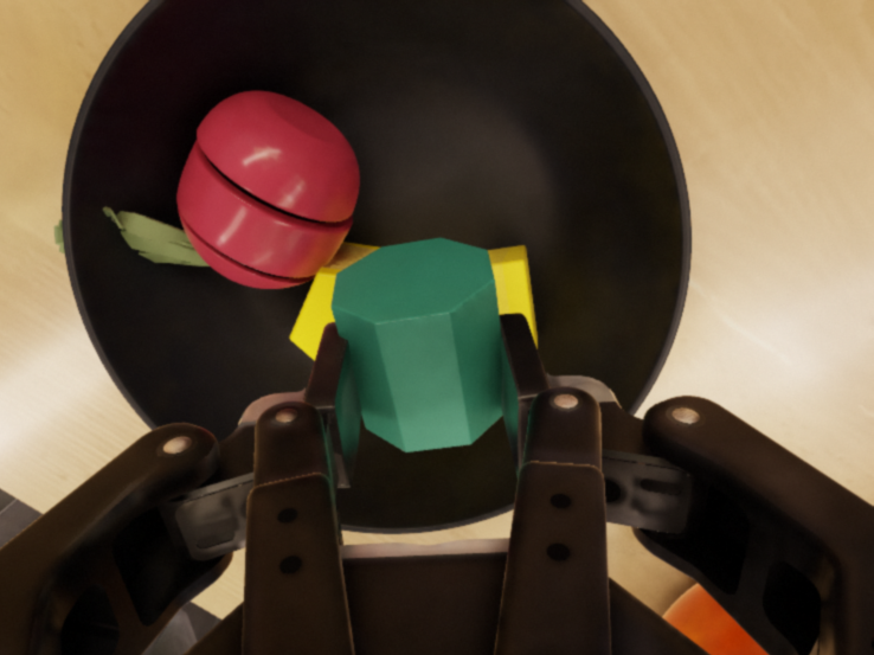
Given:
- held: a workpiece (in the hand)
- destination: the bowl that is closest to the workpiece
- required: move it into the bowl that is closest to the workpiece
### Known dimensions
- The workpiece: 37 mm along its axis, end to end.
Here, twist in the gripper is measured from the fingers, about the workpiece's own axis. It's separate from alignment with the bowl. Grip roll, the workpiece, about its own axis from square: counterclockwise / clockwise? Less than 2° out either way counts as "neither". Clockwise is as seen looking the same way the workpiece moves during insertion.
counterclockwise
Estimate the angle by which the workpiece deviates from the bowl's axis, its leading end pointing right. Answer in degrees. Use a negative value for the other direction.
-8
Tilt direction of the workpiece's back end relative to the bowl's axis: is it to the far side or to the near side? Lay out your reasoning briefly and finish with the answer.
If it were straight, the workpiece would be seen about 20° from end-on
It's seen about 30° from end-on
Its back end leans 30 - 20 = 10° to the far side, so its leading end points to the near side
Answer: far side
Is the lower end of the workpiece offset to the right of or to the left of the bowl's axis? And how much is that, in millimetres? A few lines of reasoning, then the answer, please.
Leading end at [422, 303], bowl at [368, 281]
Gap along the axis ≈ 5.3 mm
Pushed straight in, it lands at [424, 297]
Its miss has a component of 57.4 px right
Scale that way ≈ 3.63 px/mm
Offset = 57.4 / 3.63 = 15.8 mm
Answer: 15.8 mm right
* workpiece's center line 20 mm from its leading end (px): [424, 345]
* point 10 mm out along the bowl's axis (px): [363, 293]
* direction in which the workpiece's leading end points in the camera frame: [-0.01, -0.56, 0.83]
